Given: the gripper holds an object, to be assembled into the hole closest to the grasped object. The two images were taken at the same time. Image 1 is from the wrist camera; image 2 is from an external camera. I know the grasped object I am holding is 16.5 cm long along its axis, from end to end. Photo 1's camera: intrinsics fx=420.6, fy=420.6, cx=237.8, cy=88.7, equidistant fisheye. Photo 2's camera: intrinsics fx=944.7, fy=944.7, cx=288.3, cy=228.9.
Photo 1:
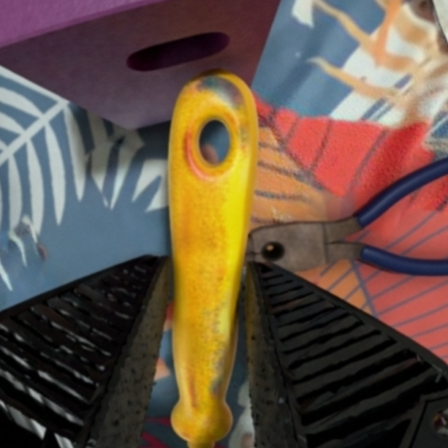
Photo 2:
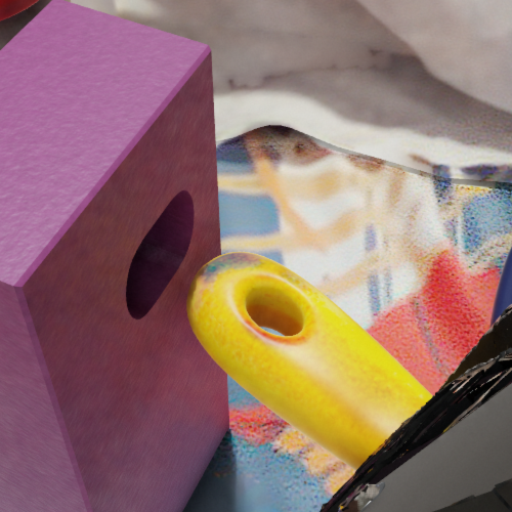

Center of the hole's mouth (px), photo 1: (178, 53)
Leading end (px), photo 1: (218, 68)
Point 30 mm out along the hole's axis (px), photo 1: (217, 206)
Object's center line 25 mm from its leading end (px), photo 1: (211, 183)
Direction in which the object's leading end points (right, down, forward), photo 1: [0.05, -0.99, 0.12]
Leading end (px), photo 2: (200, 271)
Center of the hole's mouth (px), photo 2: (161, 254)
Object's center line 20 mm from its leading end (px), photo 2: (290, 346)
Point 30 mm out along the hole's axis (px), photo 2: (346, 324)
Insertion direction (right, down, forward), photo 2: [-0.91, -0.32, 0.25]
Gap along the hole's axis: 2 mm
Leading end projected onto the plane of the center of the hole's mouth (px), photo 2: (189, 267)
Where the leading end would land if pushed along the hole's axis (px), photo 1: (216, 59)
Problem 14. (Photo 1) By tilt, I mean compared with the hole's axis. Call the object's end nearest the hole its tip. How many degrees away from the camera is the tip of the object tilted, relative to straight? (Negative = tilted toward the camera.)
-4.2°
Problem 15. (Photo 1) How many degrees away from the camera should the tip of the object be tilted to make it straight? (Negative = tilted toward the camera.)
4.2°
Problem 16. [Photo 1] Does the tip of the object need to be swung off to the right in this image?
No.
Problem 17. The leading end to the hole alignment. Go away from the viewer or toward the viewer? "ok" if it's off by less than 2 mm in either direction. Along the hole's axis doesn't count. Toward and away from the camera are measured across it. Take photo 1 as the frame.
Toward
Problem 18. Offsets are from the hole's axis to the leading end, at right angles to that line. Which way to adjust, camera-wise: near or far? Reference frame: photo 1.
Near.
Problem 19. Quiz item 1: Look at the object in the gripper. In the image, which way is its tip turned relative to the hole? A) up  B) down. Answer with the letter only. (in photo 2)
A
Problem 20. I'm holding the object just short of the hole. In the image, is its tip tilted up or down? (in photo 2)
Up
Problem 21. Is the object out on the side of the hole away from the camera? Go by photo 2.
Yes
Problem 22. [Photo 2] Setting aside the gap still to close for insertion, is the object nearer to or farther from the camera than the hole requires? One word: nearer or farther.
farther
